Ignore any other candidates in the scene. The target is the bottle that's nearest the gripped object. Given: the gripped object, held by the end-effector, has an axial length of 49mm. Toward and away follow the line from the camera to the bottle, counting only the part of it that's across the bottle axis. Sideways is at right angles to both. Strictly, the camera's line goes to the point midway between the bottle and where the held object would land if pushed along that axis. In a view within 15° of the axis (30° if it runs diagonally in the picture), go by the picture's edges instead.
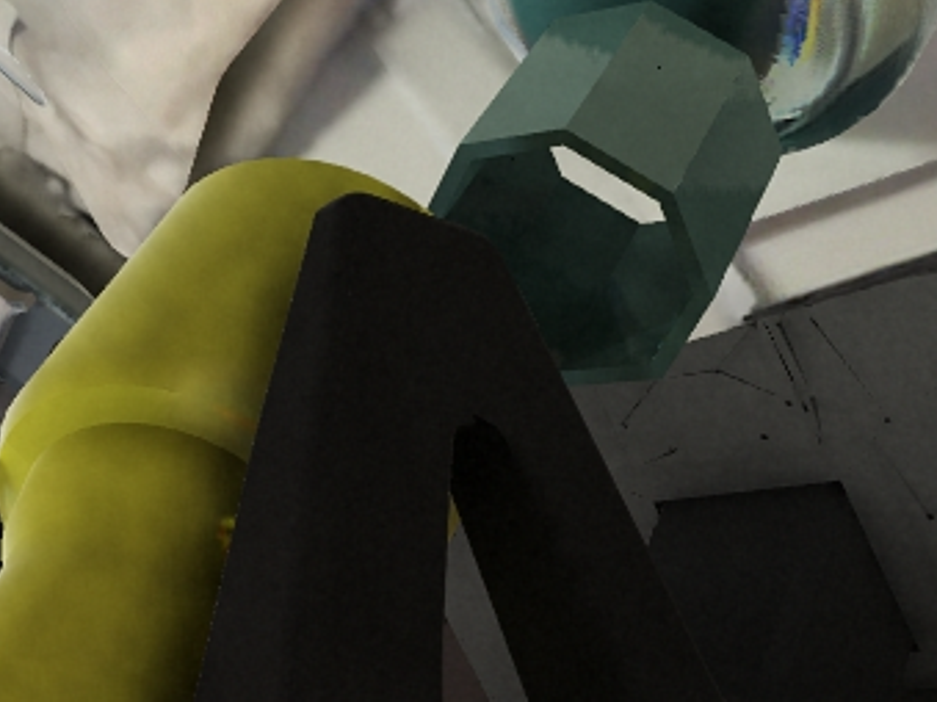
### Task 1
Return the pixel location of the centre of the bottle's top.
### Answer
[561, 262]
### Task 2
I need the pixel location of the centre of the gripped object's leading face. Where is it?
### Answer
[340, 316]
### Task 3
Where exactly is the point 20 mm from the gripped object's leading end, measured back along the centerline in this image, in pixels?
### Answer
[216, 500]
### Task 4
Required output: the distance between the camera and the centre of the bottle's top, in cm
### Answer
14.9 cm
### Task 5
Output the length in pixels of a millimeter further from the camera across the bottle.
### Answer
10.2
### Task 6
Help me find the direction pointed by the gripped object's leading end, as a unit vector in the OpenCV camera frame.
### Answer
[0.40, -0.42, 0.82]
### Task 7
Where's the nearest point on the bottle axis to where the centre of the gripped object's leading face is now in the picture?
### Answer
[501, 361]
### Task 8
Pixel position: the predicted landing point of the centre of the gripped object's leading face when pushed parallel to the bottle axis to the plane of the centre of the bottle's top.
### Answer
[410, 224]
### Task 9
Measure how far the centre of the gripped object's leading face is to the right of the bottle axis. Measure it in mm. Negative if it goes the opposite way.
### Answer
-11.3
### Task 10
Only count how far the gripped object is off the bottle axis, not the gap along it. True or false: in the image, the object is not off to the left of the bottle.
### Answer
False
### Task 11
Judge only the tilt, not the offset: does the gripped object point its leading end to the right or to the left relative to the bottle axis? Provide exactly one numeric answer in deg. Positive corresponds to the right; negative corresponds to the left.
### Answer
-2
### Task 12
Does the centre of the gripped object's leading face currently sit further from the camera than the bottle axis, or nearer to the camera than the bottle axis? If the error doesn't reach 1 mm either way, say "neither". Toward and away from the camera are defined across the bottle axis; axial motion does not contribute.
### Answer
Further
